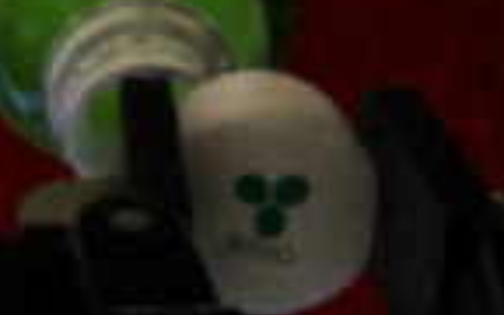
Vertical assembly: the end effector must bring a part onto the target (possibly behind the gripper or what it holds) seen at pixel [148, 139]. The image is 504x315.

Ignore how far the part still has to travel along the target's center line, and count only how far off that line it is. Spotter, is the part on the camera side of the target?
No
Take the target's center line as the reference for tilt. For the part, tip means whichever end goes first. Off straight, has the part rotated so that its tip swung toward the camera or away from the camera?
Away from the camera
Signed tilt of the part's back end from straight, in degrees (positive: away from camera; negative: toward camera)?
-6°
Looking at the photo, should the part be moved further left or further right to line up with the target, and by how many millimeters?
Further left, 14 mm
